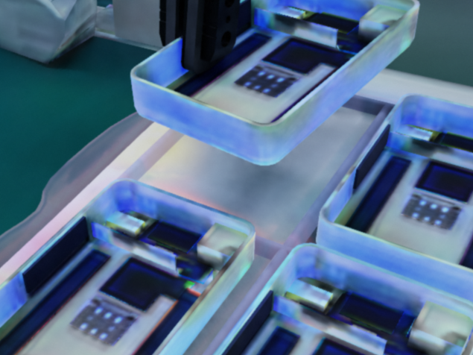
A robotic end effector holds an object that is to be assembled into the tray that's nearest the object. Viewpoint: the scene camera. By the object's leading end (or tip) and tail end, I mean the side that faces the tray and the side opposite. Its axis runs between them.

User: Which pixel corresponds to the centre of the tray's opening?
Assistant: (258, 142)
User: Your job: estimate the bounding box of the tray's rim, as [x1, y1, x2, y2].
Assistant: [118, 68, 386, 244]
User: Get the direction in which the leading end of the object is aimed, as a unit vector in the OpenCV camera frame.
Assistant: [0.13, 0.73, 0.67]
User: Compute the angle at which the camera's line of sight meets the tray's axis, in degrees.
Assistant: 55
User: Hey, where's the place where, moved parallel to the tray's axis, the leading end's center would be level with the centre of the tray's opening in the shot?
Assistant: (270, 170)
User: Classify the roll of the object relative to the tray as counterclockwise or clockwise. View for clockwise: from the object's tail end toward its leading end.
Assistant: clockwise
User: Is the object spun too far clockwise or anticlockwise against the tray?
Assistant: clockwise
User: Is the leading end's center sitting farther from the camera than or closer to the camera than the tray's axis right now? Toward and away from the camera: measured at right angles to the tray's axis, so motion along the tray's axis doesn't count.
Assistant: closer
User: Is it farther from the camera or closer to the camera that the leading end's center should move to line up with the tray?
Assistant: farther
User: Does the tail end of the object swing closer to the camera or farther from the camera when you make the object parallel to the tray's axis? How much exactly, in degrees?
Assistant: 2° farther
